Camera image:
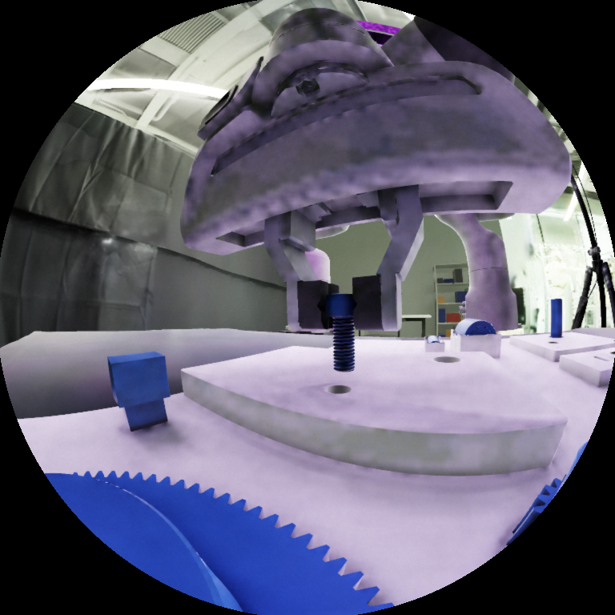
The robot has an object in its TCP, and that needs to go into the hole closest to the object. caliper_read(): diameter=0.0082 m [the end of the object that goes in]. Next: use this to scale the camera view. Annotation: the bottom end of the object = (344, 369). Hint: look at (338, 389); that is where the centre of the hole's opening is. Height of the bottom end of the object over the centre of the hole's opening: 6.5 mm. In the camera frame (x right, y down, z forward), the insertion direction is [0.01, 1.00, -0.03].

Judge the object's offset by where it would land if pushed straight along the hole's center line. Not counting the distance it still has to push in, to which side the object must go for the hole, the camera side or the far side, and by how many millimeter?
To the camera side, 4.0 mm.
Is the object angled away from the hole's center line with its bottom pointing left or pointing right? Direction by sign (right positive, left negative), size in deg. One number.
-0.1
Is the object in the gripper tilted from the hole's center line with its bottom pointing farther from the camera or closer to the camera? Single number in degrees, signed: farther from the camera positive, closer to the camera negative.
1.0
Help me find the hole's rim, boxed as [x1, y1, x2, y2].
[326, 385, 351, 393]
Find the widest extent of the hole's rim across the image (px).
24
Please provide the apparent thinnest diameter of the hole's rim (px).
8
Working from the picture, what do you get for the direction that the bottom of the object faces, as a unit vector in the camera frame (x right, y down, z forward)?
[0.01, 1.00, -0.01]
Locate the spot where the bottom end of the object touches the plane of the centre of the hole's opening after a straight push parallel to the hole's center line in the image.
(343, 385)
